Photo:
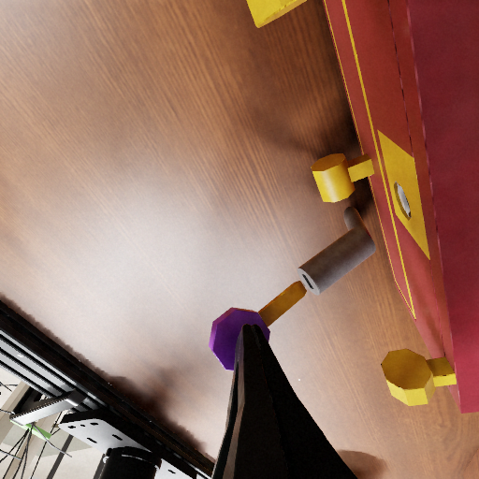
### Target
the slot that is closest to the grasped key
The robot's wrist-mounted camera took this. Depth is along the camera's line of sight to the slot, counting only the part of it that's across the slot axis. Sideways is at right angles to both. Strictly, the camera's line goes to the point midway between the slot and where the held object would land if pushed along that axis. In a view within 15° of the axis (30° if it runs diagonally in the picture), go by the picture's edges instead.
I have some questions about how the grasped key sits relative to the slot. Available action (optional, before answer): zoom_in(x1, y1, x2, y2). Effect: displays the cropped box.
zoom_in(220, 240, 320, 340)
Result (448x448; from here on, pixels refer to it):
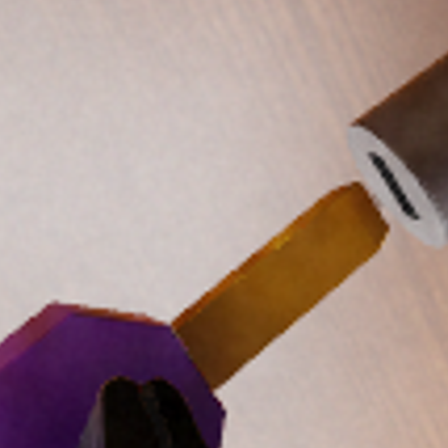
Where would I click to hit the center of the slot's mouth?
(393,186)
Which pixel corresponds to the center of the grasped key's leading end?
(373,204)
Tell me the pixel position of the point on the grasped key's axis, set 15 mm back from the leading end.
(274,287)
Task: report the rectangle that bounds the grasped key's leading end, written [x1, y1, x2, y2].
[353, 177, 394, 231]
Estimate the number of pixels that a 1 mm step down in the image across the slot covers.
8.9
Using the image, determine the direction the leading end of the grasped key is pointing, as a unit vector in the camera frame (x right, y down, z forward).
[0.78, -0.54, 0.30]
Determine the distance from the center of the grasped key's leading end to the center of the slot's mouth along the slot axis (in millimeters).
4.8
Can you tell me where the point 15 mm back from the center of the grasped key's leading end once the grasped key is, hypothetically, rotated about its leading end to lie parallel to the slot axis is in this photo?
(267,284)
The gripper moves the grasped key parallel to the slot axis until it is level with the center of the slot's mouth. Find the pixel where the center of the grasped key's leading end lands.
(407,179)
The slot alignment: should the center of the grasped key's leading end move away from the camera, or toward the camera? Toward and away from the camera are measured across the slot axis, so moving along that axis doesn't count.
away
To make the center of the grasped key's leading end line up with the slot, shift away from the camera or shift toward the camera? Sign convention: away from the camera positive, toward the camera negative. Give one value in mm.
5.9
